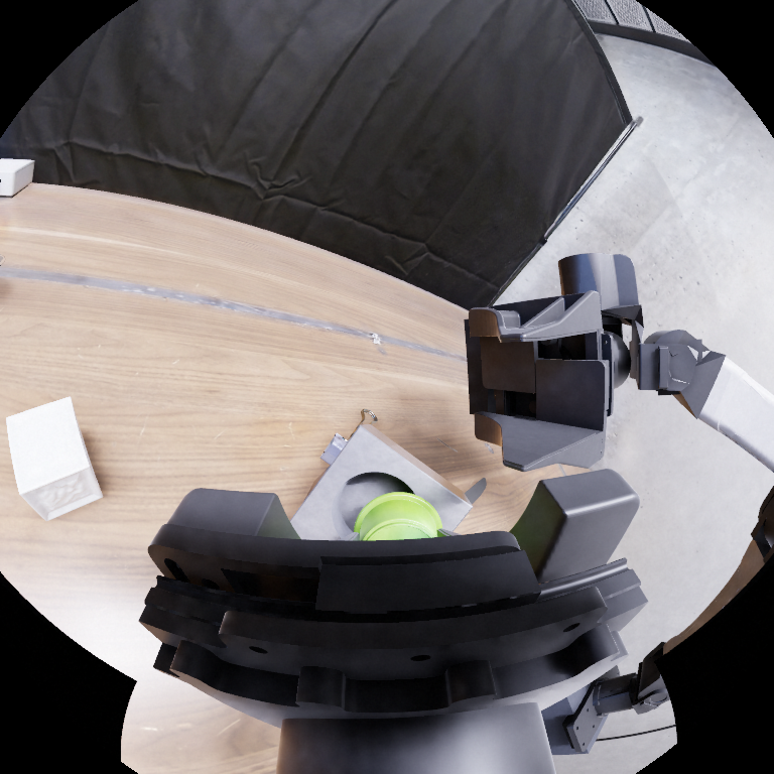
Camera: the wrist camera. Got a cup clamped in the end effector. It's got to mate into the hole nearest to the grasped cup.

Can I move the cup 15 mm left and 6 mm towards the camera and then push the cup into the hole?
Not yet. Tilt the cup's tail end 5° left, pivoting on its leading end. Then make that move, and push it straight in.

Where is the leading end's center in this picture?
(398, 533)

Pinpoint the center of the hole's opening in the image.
(375, 515)

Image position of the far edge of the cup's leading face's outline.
(386, 570)

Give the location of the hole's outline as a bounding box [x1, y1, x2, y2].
[331, 471, 421, 556]

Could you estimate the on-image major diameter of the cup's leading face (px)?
88

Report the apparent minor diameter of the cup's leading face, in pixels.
79

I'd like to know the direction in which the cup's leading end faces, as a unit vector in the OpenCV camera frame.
[0.00, 0.10, 1.00]

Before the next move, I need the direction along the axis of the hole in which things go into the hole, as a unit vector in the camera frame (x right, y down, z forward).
[0.09, 0.11, 0.99]

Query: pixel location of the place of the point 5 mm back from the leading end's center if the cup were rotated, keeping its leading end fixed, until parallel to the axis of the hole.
(397, 536)

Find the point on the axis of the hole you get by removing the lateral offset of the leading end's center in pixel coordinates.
(374, 517)

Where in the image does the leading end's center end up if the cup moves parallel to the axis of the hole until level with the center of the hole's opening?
(398, 531)
